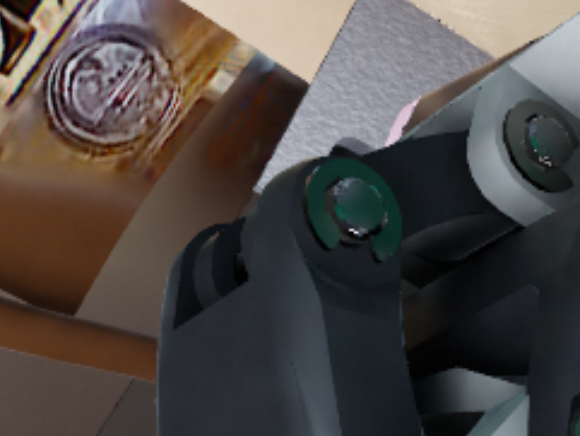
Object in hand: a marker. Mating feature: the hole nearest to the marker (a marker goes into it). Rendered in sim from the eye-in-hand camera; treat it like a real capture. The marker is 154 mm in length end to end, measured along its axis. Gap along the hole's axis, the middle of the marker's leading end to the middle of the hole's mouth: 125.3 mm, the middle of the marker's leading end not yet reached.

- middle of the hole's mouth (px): (354, 174)
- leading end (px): (420, 149)
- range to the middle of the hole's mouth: 36.6 cm
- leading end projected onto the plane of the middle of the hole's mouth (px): (358, 175)
